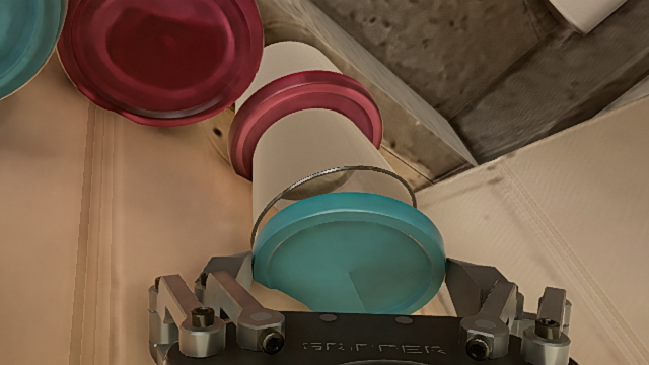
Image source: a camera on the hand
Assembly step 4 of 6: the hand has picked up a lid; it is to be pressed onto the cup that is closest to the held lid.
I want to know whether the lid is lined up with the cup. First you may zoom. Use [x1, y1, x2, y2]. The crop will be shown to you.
[190, 55, 500, 365]
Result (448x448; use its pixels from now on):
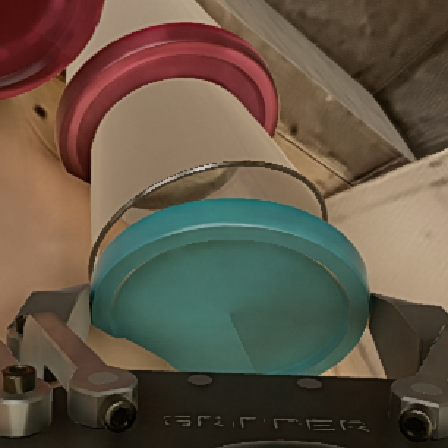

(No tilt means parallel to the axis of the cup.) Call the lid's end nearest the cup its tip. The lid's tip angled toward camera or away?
away

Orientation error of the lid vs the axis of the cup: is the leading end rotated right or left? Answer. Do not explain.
Right

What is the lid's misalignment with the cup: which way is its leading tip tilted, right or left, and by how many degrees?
Right, 15 degrees

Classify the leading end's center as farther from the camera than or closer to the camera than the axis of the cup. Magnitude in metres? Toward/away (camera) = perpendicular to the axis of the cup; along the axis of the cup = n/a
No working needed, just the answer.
Farther, 0.0004 m

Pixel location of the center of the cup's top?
(212, 255)

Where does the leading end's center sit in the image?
(228, 296)

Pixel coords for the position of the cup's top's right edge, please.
(329, 212)

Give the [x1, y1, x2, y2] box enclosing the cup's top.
[88, 162, 328, 331]

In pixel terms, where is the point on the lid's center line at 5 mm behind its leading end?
(229, 310)

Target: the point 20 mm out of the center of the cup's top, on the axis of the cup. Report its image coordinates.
(231, 307)

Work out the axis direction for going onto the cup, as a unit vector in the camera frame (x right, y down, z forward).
[-0.26, -0.68, 0.68]

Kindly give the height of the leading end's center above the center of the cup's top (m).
0.0160 m

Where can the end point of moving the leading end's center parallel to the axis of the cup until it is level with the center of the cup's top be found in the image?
(213, 256)
